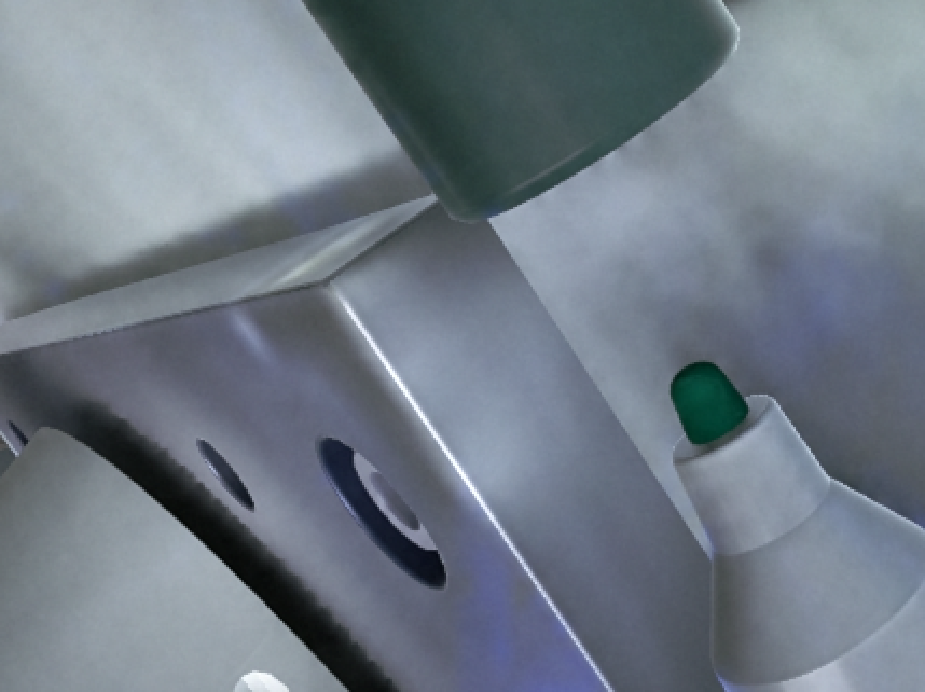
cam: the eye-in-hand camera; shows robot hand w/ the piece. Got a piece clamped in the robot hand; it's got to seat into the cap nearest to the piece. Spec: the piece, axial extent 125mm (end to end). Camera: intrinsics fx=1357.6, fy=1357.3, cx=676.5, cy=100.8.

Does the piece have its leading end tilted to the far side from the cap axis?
yes

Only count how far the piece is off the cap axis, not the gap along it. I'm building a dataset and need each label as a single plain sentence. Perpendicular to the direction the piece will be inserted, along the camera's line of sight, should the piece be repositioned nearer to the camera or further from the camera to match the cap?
It should be repositioned nearer to the camera.

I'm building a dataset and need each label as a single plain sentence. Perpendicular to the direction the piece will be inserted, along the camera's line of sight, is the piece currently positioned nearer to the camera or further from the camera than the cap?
It is positioned further from the camera.

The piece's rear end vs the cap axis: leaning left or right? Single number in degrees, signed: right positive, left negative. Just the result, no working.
-4

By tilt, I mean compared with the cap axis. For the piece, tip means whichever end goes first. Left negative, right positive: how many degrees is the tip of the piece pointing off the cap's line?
4°
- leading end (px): (686, 367)
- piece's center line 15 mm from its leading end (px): (811, 583)
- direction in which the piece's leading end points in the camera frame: [-0.49, -0.87, -0.07]
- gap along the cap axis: 16 mm
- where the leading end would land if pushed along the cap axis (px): (534, 141)
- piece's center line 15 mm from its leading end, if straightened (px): (819, 566)
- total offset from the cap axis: 10 mm
